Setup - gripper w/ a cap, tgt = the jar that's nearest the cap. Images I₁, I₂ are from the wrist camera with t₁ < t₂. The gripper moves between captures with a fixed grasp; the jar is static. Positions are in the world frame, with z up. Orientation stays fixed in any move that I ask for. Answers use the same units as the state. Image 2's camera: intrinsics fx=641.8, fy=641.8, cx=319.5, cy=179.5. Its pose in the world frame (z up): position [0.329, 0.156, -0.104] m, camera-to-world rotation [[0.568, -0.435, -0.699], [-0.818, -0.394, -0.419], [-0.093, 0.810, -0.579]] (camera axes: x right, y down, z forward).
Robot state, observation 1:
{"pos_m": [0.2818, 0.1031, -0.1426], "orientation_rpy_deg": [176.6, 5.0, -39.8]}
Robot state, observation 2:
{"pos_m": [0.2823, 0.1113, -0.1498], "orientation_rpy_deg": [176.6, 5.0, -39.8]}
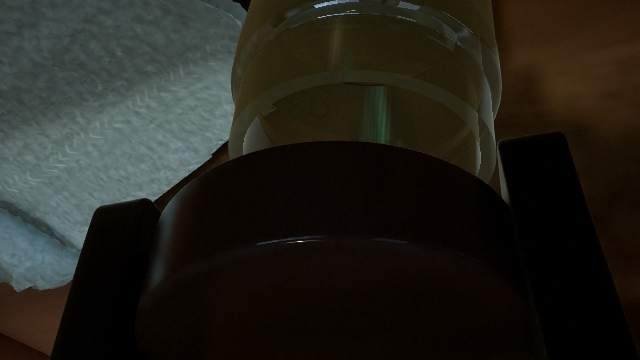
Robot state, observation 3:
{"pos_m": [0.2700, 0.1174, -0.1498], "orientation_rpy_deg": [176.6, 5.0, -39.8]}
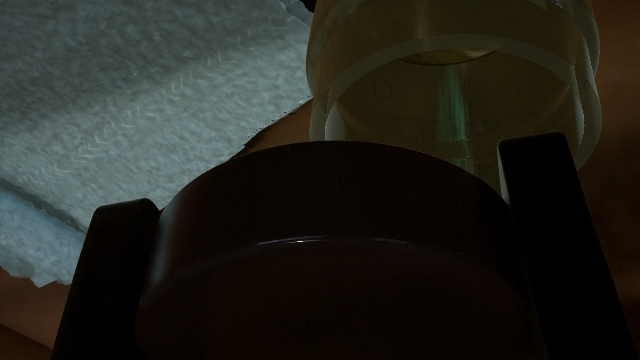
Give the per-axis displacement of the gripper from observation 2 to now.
[-0.0123, 0.0061, 0.0000]
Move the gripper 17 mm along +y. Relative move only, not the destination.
[0.0000, 0.0170, 0.0000]
